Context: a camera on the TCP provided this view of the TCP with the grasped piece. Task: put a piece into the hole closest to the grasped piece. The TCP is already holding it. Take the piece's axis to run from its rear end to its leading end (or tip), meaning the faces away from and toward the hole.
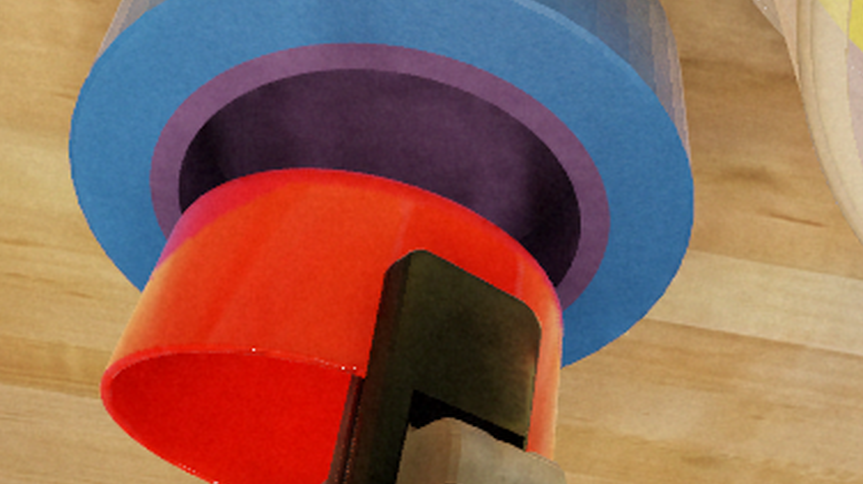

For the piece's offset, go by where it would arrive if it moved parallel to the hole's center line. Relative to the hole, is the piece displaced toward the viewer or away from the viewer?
Away from the viewer
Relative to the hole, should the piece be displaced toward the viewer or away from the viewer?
Toward the viewer
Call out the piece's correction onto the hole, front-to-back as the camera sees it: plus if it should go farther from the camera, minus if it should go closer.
-3 mm
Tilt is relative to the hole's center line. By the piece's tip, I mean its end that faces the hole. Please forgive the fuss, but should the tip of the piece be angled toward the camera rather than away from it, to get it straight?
No
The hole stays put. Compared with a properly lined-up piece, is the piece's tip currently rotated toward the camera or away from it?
The tip is rotated 10° toward the camera.
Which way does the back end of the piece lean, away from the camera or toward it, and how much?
Away from the camera, 10 degrees.
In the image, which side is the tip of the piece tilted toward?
Right
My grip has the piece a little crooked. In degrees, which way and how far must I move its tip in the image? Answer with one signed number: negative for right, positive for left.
5°
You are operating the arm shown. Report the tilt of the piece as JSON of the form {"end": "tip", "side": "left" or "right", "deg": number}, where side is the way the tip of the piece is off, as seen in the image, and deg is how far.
{"end": "tip", "side": "right", "deg": 5}
